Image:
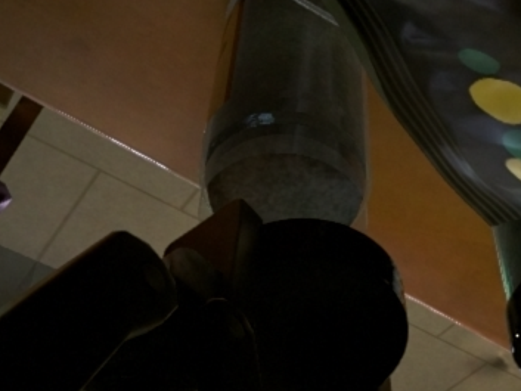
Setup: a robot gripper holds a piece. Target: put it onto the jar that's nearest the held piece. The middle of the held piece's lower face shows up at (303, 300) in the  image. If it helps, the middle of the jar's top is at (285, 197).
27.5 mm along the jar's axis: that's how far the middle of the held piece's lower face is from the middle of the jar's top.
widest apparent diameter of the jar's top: 152 px
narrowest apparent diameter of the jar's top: 116 px
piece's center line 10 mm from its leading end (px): (303, 330)
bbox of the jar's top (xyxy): [208, 135, 360, 251]
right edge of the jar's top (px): (361, 201)
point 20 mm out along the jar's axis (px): (281, 255)
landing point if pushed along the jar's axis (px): (306, 217)
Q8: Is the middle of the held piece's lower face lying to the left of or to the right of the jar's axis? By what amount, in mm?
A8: 5.3 mm right
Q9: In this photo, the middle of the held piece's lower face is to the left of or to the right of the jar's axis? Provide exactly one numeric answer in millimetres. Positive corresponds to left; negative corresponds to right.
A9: -5.3
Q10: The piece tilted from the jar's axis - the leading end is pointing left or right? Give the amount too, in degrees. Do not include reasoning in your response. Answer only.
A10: 1° left
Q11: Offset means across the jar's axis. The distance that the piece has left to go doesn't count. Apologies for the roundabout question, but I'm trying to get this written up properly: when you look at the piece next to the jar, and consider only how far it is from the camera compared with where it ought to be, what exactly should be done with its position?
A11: Move it closer to the camera
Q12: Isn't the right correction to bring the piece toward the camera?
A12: Yes
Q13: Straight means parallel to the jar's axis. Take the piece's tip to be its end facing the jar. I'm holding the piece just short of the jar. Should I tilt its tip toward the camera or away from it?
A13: Toward the camera.
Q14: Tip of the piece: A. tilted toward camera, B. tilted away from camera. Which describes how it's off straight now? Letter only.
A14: B
